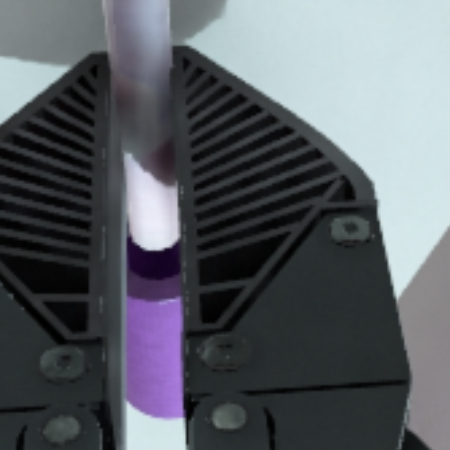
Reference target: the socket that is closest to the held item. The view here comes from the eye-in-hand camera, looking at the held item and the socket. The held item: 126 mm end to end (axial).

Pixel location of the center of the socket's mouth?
[157, 251]
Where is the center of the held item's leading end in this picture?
[156, 236]
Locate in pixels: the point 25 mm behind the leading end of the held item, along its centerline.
[148, 142]
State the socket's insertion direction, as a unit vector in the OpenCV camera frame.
[0.01, 0.57, 0.82]
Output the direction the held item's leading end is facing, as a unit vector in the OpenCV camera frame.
[0.00, 0.57, 0.82]
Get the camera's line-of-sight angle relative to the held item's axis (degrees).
36.2°
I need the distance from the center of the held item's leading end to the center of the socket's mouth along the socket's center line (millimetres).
0.8 mm
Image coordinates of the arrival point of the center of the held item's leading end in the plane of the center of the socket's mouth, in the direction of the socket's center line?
[156, 239]
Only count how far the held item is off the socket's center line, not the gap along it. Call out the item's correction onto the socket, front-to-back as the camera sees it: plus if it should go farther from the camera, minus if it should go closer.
-2.6 mm
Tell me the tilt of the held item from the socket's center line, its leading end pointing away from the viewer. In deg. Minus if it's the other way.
+0.4
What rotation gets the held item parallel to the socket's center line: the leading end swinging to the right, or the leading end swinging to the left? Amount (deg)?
right, 0.6°
